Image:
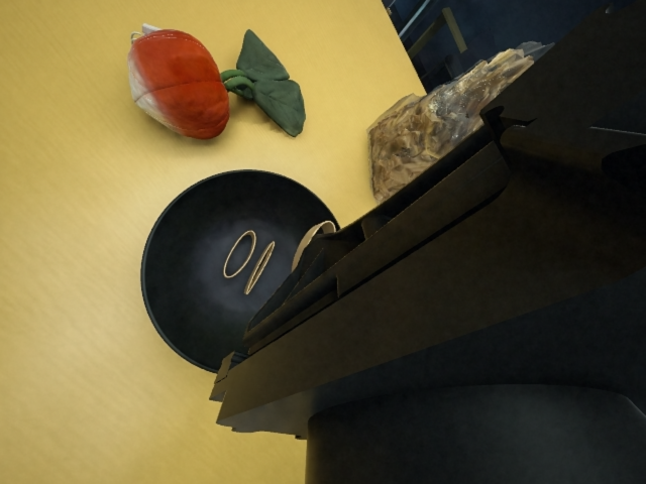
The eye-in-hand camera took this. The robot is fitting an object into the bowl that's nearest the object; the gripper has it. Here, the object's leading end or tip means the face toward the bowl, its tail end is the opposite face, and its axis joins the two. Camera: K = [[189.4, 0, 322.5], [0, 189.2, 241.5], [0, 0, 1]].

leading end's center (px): (309, 253)
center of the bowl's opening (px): (274, 263)
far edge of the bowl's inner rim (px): (346, 245)
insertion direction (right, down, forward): [-0.53, 0.17, 0.83]
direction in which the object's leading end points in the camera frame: [-0.55, 0.15, 0.82]
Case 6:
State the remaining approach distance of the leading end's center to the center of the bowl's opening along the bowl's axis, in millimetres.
Can't tell exactly at this size: probably 16 to 35 mm. A closer look would help.
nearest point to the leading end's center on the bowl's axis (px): (286, 260)
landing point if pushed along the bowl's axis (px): (294, 256)
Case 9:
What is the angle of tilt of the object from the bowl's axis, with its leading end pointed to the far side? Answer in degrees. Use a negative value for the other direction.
-1
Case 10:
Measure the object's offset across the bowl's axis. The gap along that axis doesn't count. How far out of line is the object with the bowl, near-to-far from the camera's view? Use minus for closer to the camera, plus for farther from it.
+19 mm
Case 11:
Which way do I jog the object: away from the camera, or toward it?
toward
